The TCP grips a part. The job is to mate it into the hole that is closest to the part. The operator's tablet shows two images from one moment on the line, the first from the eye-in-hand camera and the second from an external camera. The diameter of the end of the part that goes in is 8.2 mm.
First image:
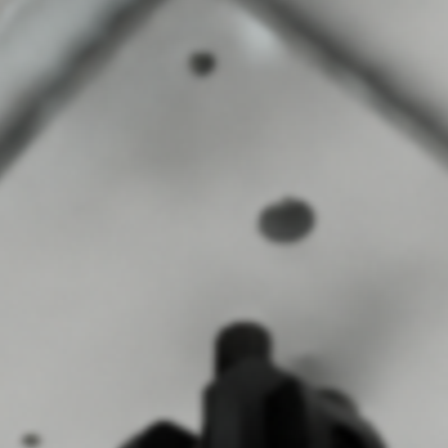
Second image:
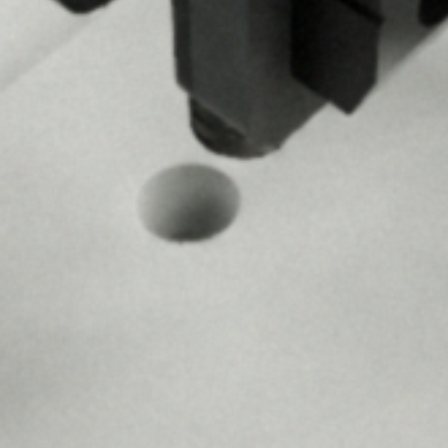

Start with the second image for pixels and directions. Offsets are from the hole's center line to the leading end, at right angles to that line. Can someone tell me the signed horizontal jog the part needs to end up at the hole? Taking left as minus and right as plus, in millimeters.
-5 mm
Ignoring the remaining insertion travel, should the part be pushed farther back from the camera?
Yes.
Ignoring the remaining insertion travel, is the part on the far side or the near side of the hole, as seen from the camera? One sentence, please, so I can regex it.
It is on the near side.
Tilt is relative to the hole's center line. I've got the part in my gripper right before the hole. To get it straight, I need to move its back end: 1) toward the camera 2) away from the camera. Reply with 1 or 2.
2
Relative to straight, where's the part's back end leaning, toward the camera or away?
It's leaning toward the camera.
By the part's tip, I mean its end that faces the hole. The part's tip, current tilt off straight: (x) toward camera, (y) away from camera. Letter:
y
